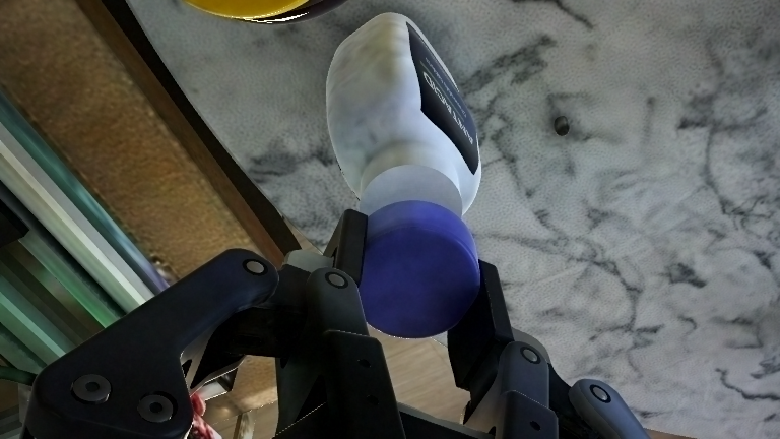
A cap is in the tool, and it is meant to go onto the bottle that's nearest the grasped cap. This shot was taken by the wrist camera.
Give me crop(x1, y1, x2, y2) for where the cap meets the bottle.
crop(270, 100, 550, 380)
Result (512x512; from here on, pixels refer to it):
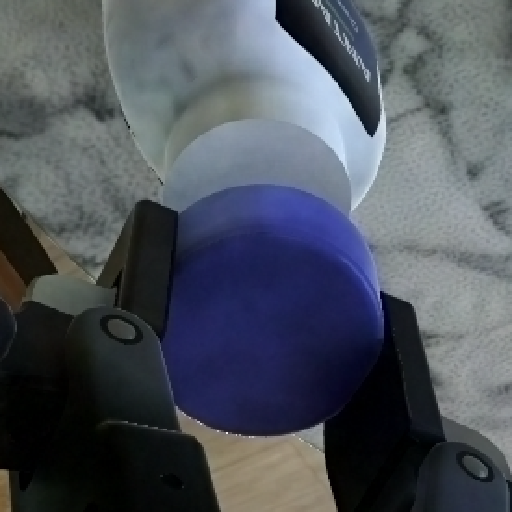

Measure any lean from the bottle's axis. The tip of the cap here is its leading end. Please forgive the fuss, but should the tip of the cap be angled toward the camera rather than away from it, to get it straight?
Yes

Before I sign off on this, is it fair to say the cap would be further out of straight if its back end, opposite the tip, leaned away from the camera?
No

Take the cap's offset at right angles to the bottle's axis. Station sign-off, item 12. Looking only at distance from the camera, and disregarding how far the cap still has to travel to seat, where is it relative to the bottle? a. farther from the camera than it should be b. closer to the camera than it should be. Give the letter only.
a

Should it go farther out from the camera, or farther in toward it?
Farther in toward the camera, 1.8 mm.

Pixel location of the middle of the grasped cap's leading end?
[260, 290]

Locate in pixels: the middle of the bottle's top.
[257, 203]

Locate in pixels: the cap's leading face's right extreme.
[379, 283]

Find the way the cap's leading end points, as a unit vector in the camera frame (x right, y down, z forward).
[0.01, -0.46, 0.89]

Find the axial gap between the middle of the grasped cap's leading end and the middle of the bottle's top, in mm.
24.2 mm

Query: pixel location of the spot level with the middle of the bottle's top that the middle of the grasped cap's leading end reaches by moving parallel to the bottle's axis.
[255, 212]
